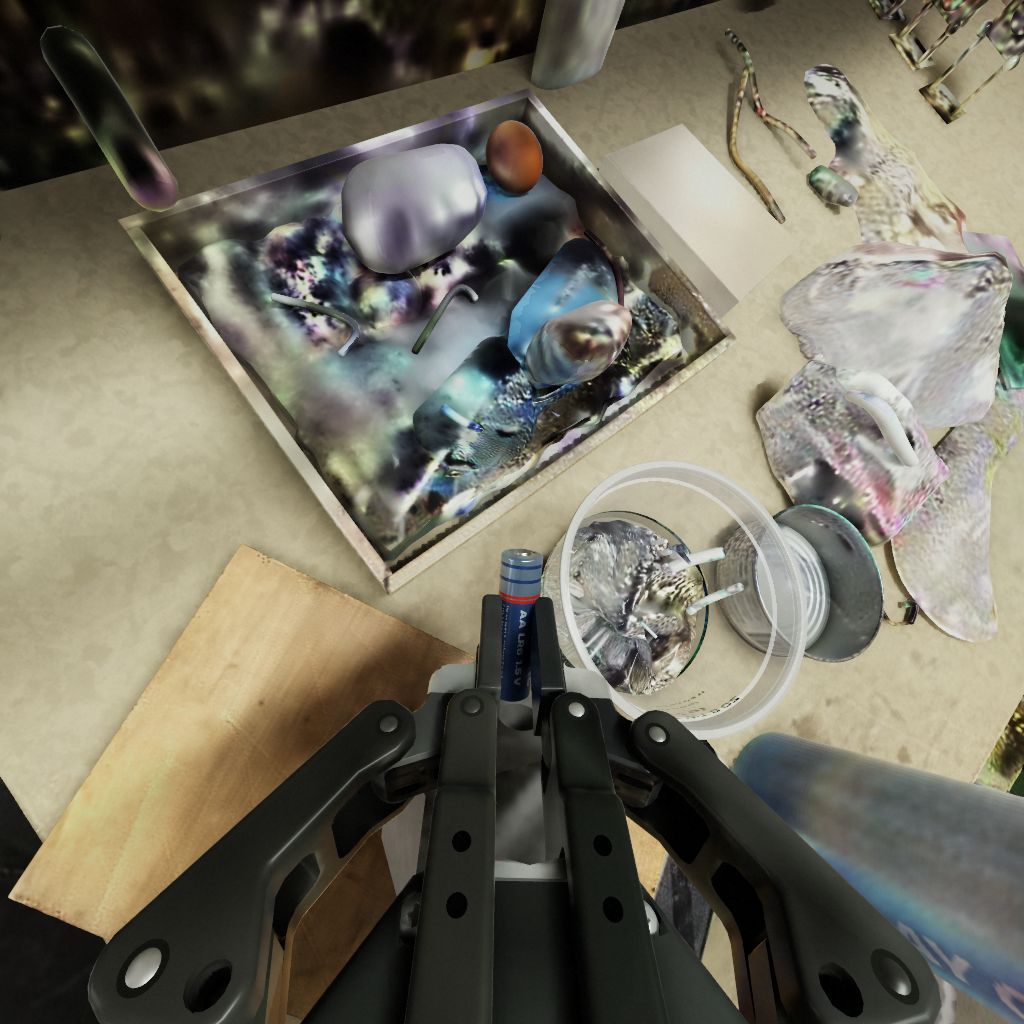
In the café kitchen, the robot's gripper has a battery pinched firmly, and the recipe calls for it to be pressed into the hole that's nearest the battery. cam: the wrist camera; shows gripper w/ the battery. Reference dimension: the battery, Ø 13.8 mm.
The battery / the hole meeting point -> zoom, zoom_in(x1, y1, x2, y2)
zoom_in(370, 550, 600, 780)
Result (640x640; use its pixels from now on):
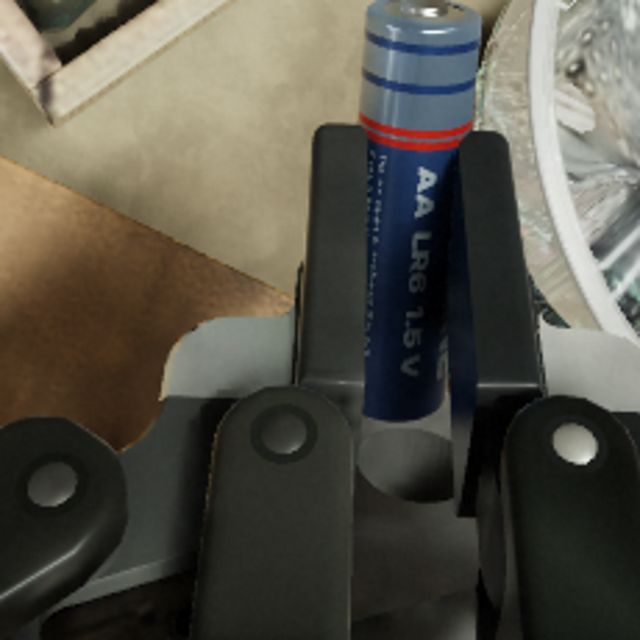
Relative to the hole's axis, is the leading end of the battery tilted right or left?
right
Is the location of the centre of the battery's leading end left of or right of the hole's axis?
left
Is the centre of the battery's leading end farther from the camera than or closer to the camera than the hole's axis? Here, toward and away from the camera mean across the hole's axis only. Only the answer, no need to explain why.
closer
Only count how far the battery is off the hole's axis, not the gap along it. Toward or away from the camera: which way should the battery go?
Away from the camera
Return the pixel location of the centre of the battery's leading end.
(391, 392)
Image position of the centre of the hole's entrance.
(414, 463)
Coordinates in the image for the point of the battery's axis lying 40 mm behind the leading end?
(417, 85)
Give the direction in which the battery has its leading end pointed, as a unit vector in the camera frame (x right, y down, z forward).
[-0.08, 0.98, 0.17]
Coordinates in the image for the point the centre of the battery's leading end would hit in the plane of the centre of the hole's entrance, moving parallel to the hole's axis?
(379, 468)
